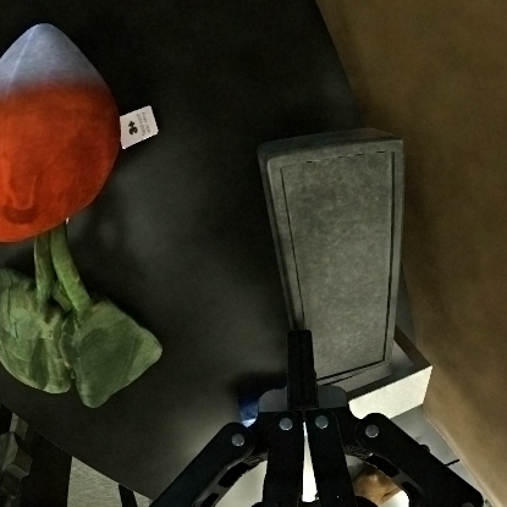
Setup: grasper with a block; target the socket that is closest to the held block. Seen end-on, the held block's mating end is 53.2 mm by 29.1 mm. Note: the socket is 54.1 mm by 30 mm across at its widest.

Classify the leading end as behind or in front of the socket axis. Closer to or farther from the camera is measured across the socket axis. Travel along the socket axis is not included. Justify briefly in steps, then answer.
Leading end at (342, 359), socket at (366, 363)
Gap along the axis ≈ 8.2 mm
Pushed straight in, it lands at (343, 368)
Its miss has a component of 4.0 px toward the viewer
Scale that way ≈ 1.18 px/mm
Offset = 4.0 / 1.18 = 3.4 mm
=> in front

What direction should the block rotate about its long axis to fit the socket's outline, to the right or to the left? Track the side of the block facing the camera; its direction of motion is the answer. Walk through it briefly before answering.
Across its leading end, its midline runs from (301, 370) to (381, 348)
Matched to the socket, that would run from (303, 373) to (379, 345)
So it's rolled about 5° to the left
=> right

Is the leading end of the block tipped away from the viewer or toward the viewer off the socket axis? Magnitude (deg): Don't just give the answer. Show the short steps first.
Leading end at (342, 359)
50 mm back along its center line: (339, 297)
If it were straight, that would be at (338, 293)
The difference has a component of 3.3 px toward the viewer
At about 1.15 px/mm, that's 3.3 / 1.15 = 2.9 mm
Its rear end leans asin(2.9 / 50) = 3° that way, so its leading end points away from the viewer
=> away, 3 deg

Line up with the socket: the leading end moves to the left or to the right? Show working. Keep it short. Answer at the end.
Leading end at (342, 359), socket at (366, 363)
Gap along the axis ≈ 8.2 mm
Pushed straight in, it lands at (343, 368)
Its miss has a component of 23.2 px to the left
Scale that way ≈ 1.57 px/mm
Offset = 23.2 / 1.57 = 14.8 mm
=> right

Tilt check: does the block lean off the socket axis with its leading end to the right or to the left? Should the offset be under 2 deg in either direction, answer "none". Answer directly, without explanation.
none

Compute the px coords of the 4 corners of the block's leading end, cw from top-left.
(296, 354), (372, 333), (390, 364), (307, 389)

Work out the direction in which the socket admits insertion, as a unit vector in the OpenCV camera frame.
[0.12, 0.82, 0.56]
